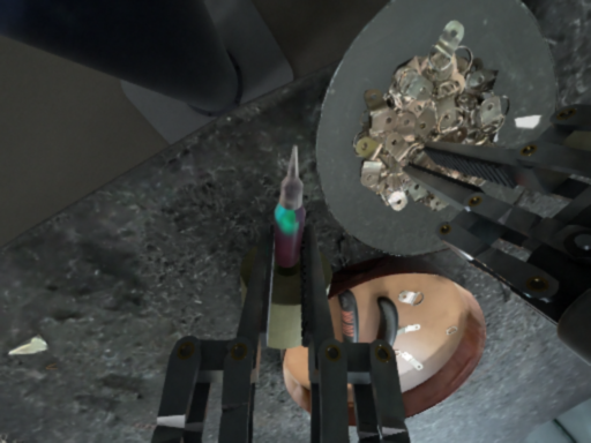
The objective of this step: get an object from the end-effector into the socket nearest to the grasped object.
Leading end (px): (286, 257)
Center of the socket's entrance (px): (286, 266)
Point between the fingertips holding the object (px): (287, 238)
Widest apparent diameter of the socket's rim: 27 px
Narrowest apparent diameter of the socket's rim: 19 px
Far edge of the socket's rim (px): (287, 257)
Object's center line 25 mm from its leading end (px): (288, 234)
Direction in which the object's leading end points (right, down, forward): [-0.07, 0.70, 0.71]
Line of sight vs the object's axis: 35°
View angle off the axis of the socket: 46°
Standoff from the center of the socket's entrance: 0.0100 m
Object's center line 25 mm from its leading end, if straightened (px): (288, 228)
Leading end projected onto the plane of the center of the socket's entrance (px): (285, 268)
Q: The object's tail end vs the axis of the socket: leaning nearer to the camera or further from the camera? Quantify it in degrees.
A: 13° nearer
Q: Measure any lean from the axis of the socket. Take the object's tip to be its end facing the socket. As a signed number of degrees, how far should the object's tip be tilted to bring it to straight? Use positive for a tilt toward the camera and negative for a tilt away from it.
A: +13°
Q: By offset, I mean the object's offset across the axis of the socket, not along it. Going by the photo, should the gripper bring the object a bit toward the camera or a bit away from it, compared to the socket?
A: A bit away from the camera, 2.0 mm.
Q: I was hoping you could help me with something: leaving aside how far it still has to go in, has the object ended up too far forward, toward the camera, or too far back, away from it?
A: forward
